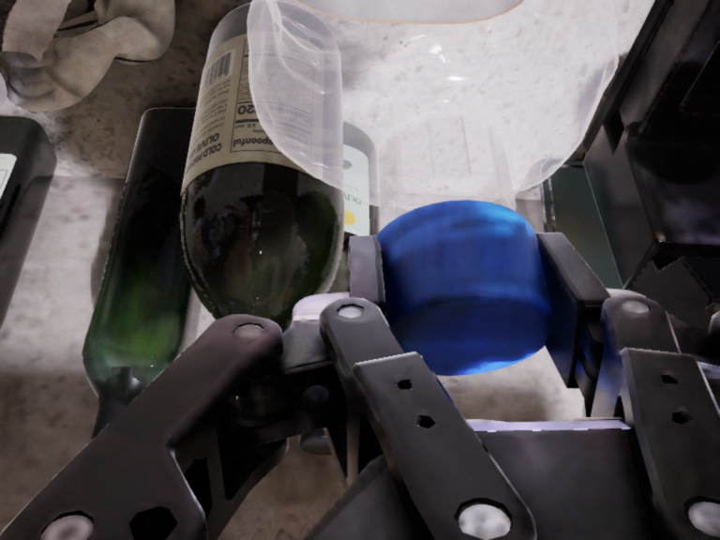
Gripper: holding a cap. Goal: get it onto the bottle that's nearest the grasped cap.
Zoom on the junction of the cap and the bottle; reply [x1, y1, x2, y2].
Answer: [290, 120, 590, 420]
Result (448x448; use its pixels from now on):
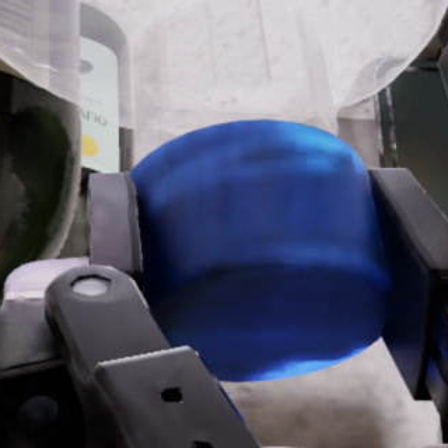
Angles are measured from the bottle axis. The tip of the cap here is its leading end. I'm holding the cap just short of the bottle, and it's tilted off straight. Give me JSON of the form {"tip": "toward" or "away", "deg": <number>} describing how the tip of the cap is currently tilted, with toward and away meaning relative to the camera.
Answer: {"tip": "toward", "deg": 3}
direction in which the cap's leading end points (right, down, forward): [-0.03, -0.84, 0.54]
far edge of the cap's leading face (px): (249, 254)
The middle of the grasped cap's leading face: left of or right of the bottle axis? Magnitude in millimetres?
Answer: 0.2 mm right
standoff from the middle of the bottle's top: 11.1 mm
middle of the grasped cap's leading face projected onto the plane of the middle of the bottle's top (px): (235, 142)
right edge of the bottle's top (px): (339, 138)
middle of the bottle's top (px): (235, 151)
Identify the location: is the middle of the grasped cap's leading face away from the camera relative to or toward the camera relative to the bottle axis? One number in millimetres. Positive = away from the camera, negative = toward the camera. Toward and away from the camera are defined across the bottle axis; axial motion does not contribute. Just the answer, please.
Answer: -2.5
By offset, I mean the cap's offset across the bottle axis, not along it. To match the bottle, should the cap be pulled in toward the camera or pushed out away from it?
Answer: Pushed out
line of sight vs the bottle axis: 51°
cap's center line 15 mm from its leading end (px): (251, 268)
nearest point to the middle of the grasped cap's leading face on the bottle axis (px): (241, 201)
